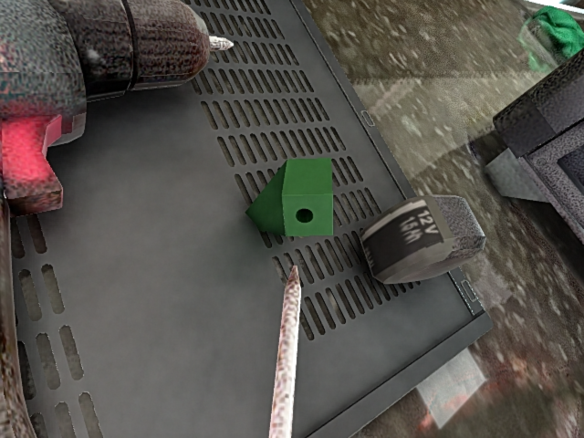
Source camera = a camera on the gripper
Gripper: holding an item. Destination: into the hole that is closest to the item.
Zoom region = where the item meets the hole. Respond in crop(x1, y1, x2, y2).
crop(200, 180, 420, 400)
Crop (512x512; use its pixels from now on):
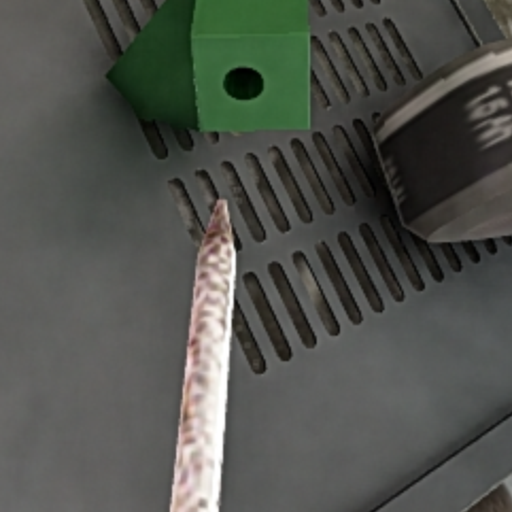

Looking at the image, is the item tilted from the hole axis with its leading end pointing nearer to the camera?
Yes

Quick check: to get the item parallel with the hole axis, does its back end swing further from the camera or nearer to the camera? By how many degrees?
Nearer, 6°

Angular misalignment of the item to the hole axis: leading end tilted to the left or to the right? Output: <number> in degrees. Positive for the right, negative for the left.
0
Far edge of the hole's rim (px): [242, 100]
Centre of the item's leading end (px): [221, 201]
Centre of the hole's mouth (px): [243, 83]
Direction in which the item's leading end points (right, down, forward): [0.08, -0.67, 0.74]
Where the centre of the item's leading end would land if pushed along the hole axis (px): [231, 85]
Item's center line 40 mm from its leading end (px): [194, 504]
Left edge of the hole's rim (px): [222, 82]
